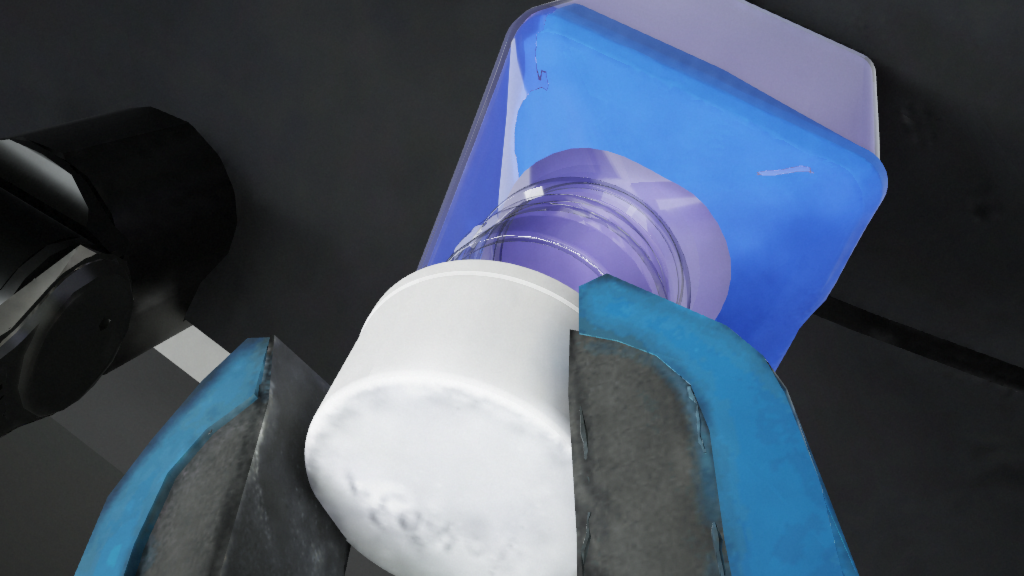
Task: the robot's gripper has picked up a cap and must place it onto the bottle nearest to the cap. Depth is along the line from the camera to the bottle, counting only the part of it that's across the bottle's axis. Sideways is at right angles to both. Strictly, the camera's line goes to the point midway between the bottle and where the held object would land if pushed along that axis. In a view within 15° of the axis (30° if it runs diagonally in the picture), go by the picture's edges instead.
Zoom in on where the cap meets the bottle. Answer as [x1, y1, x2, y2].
[240, 66, 750, 576]
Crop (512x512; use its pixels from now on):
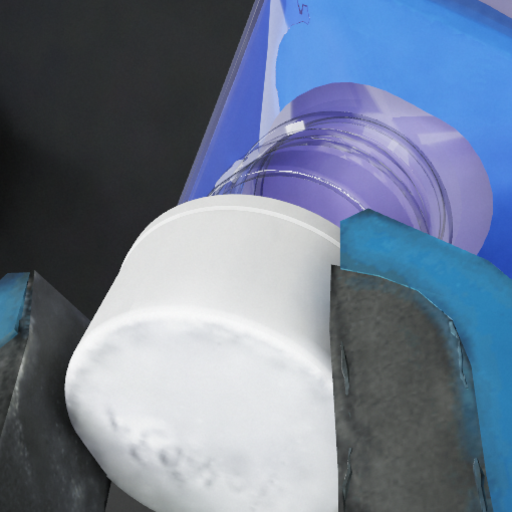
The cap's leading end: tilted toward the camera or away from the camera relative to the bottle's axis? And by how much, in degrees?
Toward, 8°
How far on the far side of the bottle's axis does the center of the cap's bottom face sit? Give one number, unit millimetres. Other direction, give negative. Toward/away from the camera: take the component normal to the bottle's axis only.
2.7
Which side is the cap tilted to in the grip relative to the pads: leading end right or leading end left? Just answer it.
Right
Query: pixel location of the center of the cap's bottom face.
(259,315)
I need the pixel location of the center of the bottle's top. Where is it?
(288,272)
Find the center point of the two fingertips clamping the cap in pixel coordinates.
(227,288)
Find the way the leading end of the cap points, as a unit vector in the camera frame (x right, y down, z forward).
[0.25, -0.55, 0.80]
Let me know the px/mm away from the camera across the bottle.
5.8
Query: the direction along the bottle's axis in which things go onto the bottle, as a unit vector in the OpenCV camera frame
[0.33, -0.34, 0.88]
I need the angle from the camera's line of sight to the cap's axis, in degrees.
43°
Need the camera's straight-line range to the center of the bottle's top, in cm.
14.4 cm
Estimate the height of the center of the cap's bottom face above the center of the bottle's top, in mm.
10.0 mm
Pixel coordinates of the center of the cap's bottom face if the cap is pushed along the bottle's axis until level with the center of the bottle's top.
(282,287)
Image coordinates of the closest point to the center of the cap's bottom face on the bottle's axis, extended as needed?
(266,300)
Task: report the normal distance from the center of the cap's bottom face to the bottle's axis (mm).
2.8 mm
